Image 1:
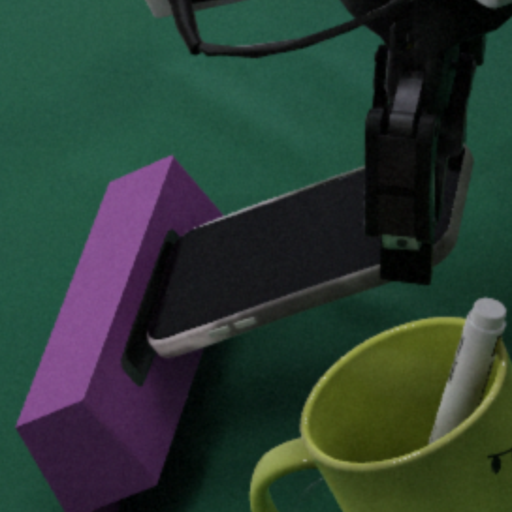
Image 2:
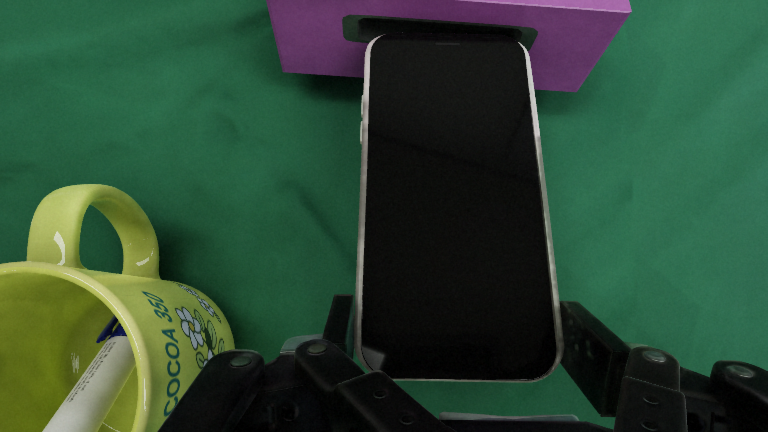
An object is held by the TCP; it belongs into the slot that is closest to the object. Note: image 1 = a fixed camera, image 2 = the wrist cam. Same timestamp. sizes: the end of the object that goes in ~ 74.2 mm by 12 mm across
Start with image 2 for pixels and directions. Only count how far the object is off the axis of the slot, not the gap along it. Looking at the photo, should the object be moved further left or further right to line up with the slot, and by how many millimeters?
Further left, 3.1 mm
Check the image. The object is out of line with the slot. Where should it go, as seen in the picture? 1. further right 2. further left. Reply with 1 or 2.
2
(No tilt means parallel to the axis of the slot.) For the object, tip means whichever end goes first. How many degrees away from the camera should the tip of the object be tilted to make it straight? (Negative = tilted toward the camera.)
5°
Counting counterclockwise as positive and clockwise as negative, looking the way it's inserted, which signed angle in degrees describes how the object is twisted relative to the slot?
2°
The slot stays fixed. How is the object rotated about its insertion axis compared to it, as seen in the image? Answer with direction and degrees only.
counterclockwise 2 degrees
